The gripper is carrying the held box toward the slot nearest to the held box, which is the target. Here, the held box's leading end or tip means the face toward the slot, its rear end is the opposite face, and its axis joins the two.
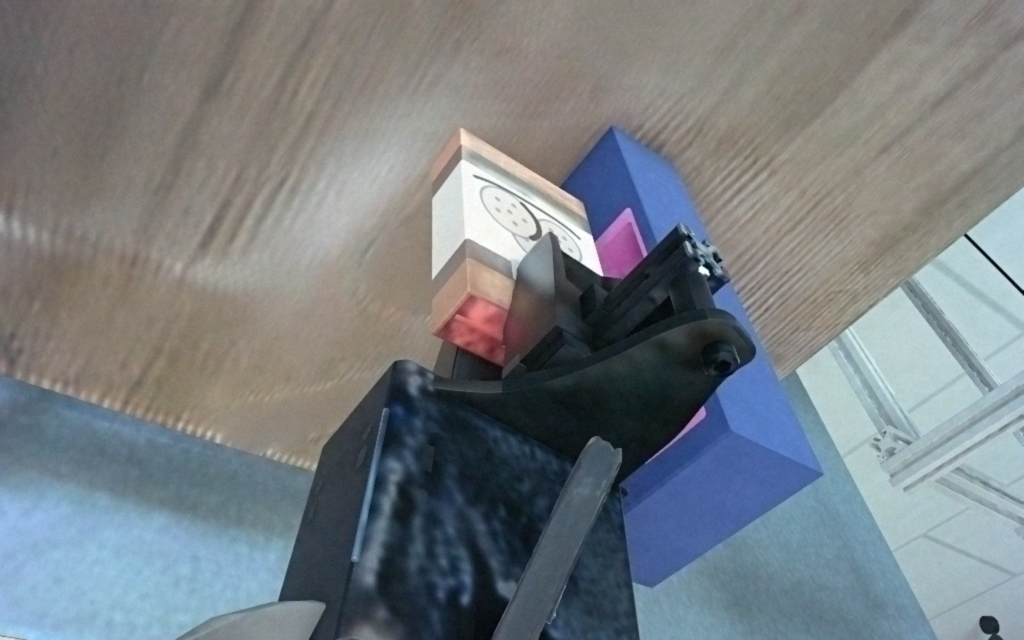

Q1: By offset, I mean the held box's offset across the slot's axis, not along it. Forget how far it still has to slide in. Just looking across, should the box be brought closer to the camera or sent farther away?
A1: farther away

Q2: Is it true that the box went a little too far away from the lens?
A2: No

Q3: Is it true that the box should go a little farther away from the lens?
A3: Yes
